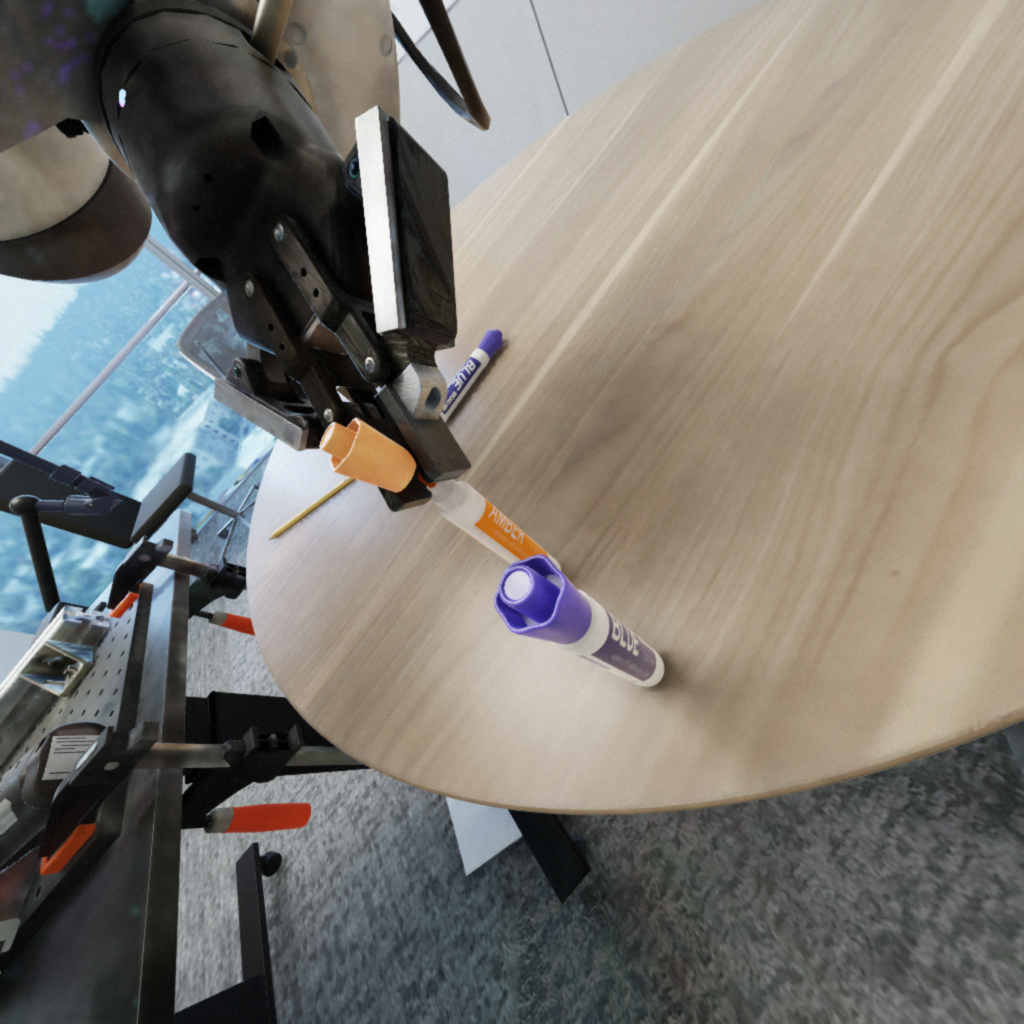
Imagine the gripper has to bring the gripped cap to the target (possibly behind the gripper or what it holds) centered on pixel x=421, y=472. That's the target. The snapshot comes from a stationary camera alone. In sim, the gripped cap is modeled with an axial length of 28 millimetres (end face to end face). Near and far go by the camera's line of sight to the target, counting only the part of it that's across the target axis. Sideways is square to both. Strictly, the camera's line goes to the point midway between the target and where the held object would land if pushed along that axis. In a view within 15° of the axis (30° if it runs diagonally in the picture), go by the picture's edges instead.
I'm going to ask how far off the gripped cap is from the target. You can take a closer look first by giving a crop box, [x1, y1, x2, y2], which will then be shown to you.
[320, 410, 450, 540]
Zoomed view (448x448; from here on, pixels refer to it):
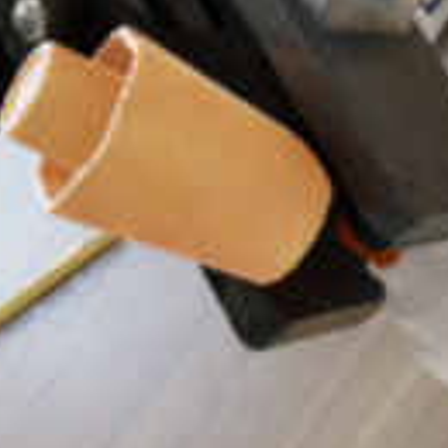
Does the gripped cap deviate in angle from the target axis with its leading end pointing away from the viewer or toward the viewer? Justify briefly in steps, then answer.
If it were straight, the gripped cap would be seen about 59° from end-on
It's seen about 66° from end-on
Its back end leans 66 - 59 = 7° away from the viewer, so its leading end points toward the viewer
Final answer: toward
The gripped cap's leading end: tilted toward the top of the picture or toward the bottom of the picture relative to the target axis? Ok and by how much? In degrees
up, 10°
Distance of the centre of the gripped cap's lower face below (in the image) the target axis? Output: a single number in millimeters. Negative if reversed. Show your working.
Leading end at (290, 216), target at (348, 216)
Gap along the axis ≈ 6.4 mm
Pushed straight on, it lands at (332, 248)
Its miss has a component of 35.0 px toward the bottom of the picture
Scale that way ≈ 9.09 px/mm
Offset = 35.0 / 9.09 = 3.9 mm
Final answer: 3.9
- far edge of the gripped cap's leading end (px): (267, 196)
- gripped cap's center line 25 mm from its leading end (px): (59, 104)
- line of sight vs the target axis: 58°
